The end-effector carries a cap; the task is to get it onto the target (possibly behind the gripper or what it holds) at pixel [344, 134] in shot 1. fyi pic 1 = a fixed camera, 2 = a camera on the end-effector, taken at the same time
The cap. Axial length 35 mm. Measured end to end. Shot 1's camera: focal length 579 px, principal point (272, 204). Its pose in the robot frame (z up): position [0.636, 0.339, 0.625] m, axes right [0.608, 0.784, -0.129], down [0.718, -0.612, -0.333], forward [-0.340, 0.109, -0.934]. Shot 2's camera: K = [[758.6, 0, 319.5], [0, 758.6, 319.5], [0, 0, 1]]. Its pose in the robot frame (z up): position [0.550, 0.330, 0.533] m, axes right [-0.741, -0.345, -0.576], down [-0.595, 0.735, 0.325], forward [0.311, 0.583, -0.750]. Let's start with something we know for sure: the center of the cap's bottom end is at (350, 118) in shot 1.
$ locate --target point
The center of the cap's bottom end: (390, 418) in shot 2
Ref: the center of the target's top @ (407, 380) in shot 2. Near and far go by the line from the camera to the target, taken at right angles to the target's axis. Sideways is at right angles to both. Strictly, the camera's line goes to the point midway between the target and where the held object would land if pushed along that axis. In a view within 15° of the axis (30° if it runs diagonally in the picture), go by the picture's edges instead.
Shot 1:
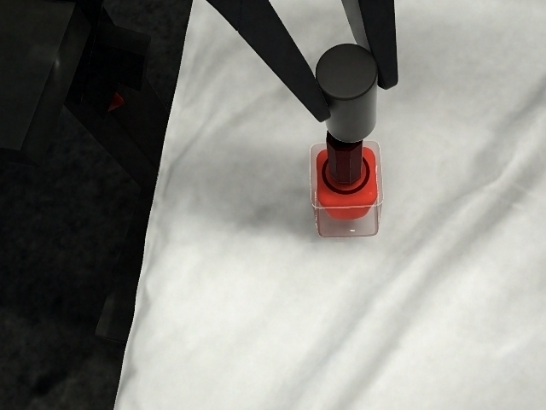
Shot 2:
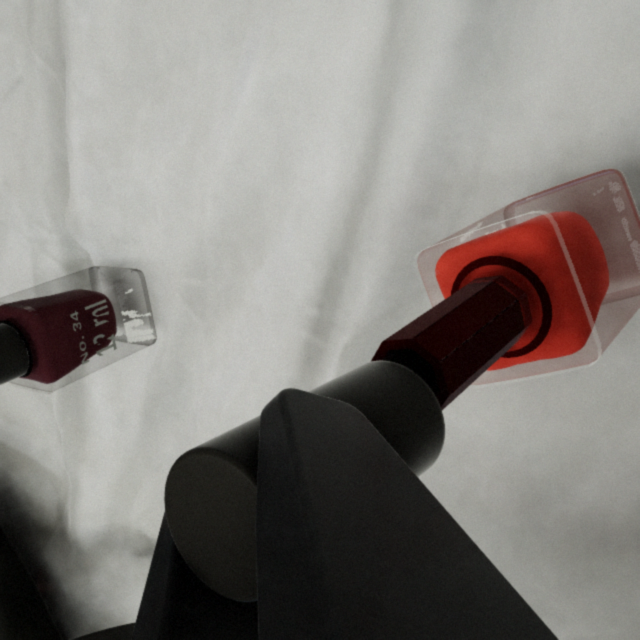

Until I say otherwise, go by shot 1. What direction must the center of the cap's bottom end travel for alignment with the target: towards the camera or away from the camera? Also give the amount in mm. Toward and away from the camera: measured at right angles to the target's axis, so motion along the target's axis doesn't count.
4 mm towards

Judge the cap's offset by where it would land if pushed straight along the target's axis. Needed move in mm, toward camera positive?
4 mm

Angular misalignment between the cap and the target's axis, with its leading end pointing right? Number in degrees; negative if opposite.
2.1

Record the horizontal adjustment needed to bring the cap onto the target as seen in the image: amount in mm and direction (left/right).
2 mm left

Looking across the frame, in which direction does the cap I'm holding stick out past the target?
To the right.

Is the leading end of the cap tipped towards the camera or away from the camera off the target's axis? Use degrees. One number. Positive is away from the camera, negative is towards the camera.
6.0

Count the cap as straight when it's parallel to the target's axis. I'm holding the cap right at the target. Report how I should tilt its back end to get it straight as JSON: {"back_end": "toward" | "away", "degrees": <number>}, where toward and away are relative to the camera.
{"back_end": "away", "degrees": 6.0}
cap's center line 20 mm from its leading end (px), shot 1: (348, 93)
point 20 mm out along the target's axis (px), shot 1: (343, 105)
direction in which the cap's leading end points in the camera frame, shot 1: [0.17, 0.23, 0.96]
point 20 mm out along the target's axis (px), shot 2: (325, 444)
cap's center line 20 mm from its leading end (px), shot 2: (304, 473)
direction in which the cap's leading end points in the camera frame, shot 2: [0.58, -0.22, 0.78]
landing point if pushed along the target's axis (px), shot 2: (404, 407)
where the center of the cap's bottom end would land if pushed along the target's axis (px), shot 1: (350, 124)

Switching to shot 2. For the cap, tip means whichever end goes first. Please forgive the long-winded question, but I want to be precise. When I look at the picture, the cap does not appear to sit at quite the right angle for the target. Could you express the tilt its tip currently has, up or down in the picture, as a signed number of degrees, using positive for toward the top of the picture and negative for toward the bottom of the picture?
-4.6°

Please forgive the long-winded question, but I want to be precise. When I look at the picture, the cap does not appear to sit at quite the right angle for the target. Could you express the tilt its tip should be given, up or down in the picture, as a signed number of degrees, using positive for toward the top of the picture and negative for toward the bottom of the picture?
+4.6°
